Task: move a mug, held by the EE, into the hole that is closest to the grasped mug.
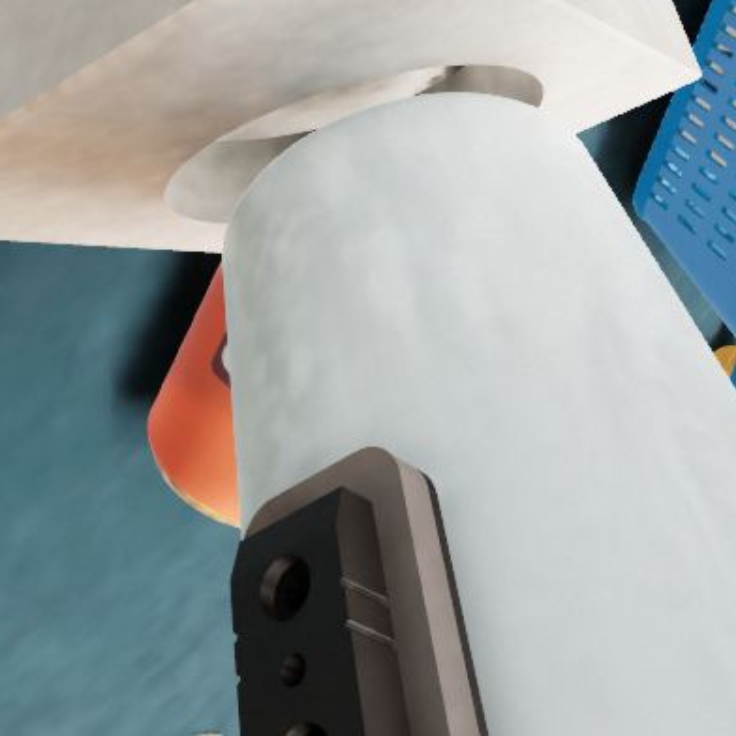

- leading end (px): [407, 222]
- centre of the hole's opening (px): [355, 153]
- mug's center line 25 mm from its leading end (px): [447, 347]
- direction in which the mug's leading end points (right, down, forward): [-0.19, -0.71, 0.68]
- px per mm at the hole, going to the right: 5.9
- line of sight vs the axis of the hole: 73°
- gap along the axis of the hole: 14.1 mm
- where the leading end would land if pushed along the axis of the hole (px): [383, 145]
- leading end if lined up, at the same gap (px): [379, 230]
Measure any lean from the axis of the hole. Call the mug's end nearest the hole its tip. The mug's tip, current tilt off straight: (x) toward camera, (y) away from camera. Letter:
y
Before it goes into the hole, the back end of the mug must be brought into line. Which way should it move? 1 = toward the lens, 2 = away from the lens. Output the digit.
2
